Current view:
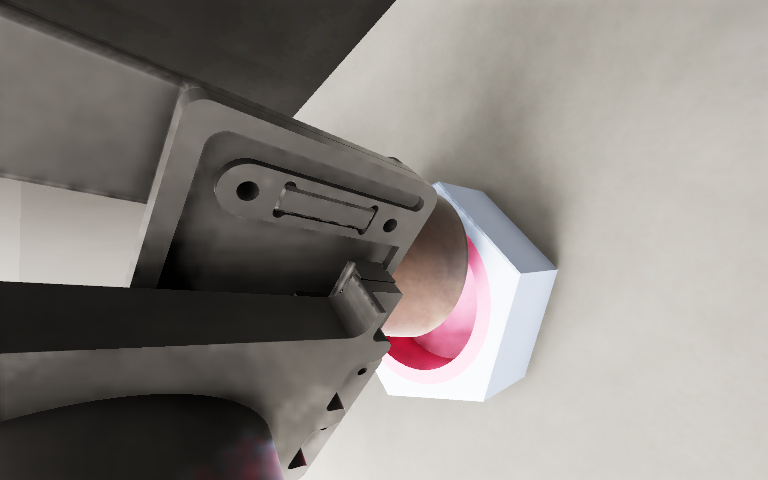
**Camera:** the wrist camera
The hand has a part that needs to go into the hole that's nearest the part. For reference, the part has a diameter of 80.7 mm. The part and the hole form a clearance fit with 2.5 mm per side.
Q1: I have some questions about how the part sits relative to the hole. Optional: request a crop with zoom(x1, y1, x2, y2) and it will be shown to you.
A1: zoom(190, 40, 620, 470)
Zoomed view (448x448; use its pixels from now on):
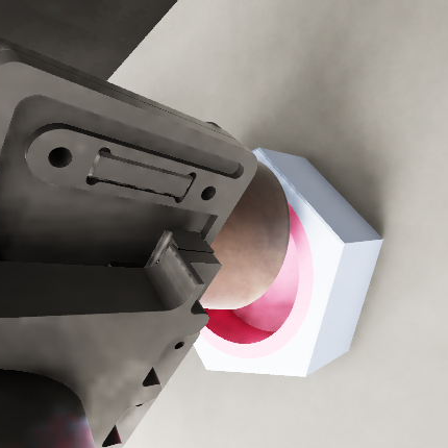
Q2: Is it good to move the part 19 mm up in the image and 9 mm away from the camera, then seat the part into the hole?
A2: Not yet. That move goes the wrong way. Swing the part's tail end 9 deg down in the image and 4 deg toward the camera, pivoting on its leading end. Shift the part 19 mm down in the image and 9 mm away from the camera. Then guide it straight in.
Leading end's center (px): (228, 231)
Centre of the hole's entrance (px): (230, 265)
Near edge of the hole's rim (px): (298, 261)
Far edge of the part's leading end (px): (182, 238)
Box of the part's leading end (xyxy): [182, 157, 291, 308]
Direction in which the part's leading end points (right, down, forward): [0.76, 0.16, 0.63]
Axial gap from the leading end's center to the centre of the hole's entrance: 9 mm
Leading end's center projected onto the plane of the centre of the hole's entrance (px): (239, 230)
